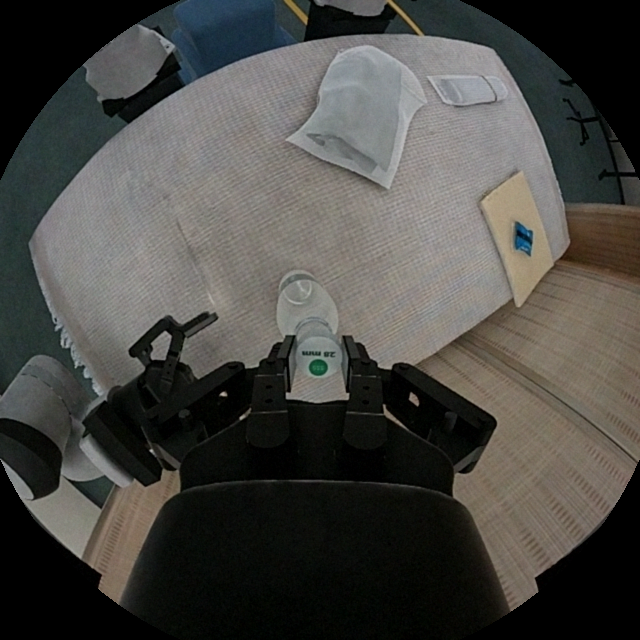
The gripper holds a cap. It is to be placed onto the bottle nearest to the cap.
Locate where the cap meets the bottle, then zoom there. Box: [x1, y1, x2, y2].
[270, 300, 370, 400]
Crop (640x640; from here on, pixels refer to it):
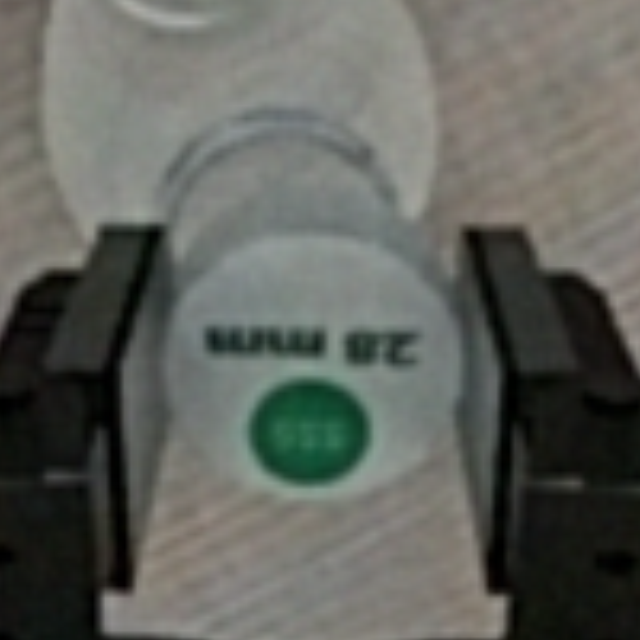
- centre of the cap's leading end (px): (312, 317)
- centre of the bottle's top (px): (292, 281)
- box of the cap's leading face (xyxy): [167, 179, 456, 445]
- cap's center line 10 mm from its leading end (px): (311, 356)
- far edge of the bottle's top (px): (325, 376)
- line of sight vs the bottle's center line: 24 deg
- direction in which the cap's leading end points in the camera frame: [0.00, -0.28, 0.96]
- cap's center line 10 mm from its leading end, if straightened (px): (326, 357)

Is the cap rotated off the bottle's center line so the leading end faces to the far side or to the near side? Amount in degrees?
3 deg to the far side

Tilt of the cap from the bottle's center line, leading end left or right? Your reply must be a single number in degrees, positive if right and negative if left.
8

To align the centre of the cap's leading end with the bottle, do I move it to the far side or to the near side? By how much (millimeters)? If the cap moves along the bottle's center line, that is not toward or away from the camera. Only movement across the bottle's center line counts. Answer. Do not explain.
2.2 mm to the far side
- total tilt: 9 deg
